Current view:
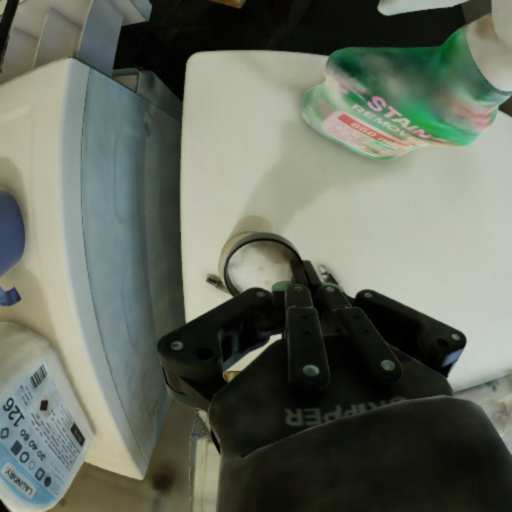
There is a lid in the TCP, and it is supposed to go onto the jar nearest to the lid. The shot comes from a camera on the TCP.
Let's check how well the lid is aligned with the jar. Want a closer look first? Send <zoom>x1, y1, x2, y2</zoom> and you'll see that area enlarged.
<zoom>190, 210, 340, 360</zoom>
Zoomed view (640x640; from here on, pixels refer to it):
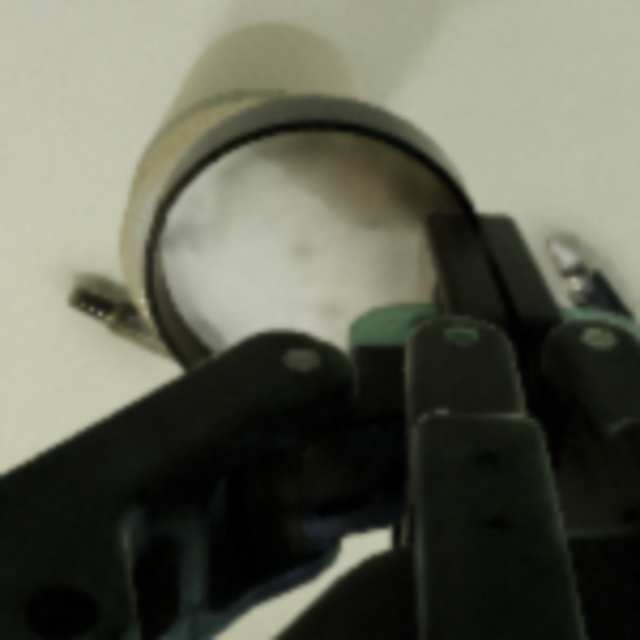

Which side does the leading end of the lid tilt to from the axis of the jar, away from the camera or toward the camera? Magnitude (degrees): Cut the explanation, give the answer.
Toward, 5.4 deg

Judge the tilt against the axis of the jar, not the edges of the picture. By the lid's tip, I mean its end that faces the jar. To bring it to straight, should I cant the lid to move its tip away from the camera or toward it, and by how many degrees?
Tip away from the camera, 5.4°

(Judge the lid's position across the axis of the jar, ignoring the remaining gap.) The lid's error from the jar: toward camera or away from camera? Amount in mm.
Toward camera, 3.2 mm.

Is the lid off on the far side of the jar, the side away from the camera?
No
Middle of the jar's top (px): (254, 257)
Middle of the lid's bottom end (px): (315, 246)
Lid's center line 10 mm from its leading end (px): (316, 274)
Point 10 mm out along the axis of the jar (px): (251, 279)
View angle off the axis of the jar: 20.1 deg
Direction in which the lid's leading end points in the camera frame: [0.00, -0.38, 0.93]
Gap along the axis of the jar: 2.8 mm
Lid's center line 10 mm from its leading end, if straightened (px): (316, 268)
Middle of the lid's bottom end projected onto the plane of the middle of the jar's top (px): (315, 240)
